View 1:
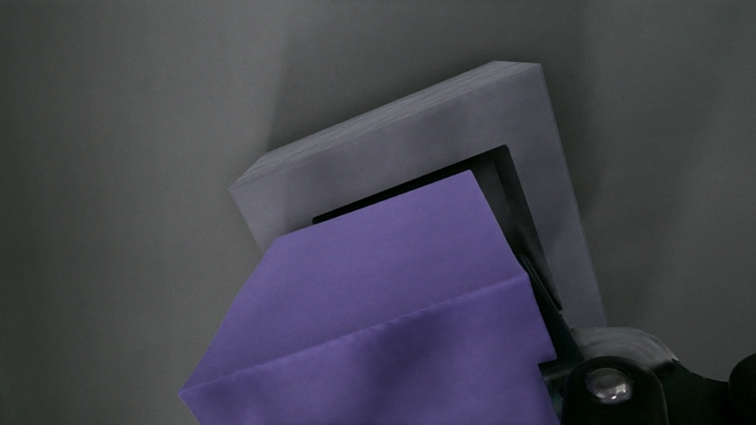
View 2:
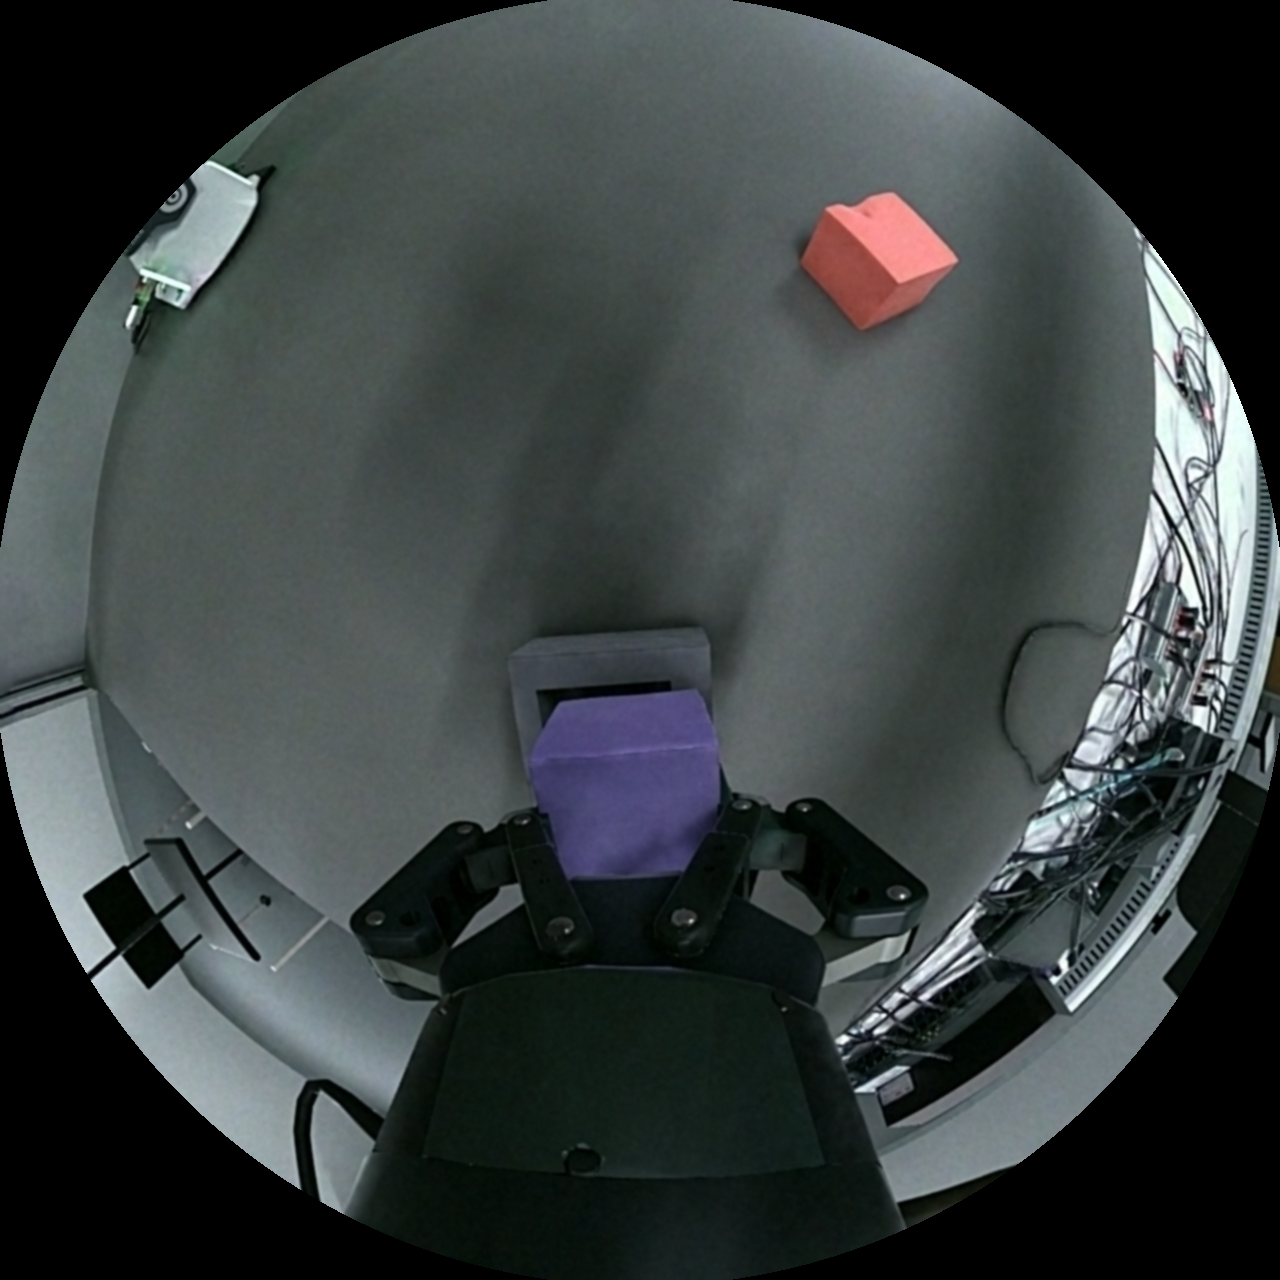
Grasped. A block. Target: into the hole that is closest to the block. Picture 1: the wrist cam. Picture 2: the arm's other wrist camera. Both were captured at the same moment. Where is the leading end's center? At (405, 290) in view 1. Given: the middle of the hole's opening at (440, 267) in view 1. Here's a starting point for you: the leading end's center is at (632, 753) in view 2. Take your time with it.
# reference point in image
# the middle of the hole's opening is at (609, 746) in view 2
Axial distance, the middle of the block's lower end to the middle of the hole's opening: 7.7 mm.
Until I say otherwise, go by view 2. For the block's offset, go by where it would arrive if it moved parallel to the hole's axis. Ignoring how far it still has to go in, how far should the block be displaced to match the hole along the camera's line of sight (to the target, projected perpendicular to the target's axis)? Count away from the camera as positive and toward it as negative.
+3.1 mm
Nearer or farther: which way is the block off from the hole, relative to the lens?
Nearer
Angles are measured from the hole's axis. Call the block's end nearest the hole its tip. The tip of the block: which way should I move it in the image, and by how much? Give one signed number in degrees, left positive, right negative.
-5°
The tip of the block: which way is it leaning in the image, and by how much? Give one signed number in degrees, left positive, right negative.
5°
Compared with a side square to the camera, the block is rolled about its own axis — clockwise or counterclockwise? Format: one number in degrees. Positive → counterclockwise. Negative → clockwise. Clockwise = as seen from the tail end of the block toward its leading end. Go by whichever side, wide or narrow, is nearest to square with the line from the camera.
5
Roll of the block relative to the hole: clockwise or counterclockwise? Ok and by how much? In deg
0 degrees
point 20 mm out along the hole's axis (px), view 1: (451, 299)
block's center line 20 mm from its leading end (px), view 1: (405, 328)
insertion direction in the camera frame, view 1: [-0.02, -0.33, 0.94]
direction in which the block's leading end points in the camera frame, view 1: [0.07, -0.34, 0.94]
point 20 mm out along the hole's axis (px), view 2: (603, 764)
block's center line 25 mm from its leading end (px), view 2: (632, 779)
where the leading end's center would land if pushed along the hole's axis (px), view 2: (634, 746)
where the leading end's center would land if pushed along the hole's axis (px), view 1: (404, 278)
